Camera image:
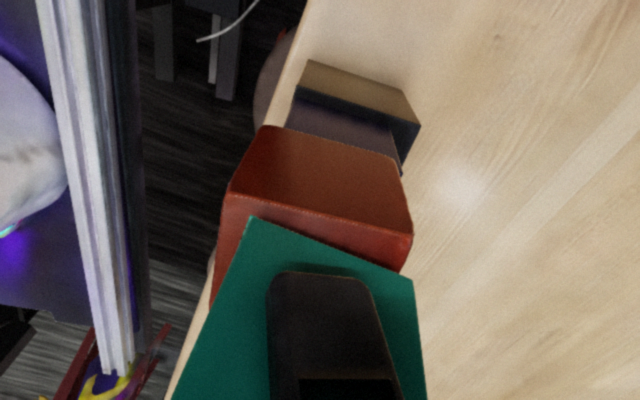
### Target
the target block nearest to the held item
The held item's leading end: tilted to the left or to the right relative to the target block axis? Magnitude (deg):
4 degrees right
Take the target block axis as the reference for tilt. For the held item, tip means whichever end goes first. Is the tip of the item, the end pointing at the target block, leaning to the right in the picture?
Yes
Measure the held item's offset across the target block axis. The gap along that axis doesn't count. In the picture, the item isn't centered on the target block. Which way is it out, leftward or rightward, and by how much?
Rightward, 0.7 mm
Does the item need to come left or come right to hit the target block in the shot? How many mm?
Left, 0.7 mm
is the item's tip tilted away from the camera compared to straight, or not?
no
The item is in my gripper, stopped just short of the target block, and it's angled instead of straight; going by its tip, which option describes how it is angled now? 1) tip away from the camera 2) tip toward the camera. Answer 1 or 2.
2
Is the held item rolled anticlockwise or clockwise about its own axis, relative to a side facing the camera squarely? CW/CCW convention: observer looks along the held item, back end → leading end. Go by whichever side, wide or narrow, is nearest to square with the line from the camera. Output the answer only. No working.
Clockwise
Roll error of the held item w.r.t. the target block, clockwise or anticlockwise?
Clockwise
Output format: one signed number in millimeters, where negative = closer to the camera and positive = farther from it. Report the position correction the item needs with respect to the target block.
-2.5
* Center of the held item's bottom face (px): (301, 297)
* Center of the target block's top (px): (301, 283)
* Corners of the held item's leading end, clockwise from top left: (246, 212), (415, 278), (342, 360), (209, 313)
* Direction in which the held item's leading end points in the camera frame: [0.13, -0.58, 0.81]
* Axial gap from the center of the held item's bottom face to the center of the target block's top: 2.8 mm
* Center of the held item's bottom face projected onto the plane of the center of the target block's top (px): (302, 290)
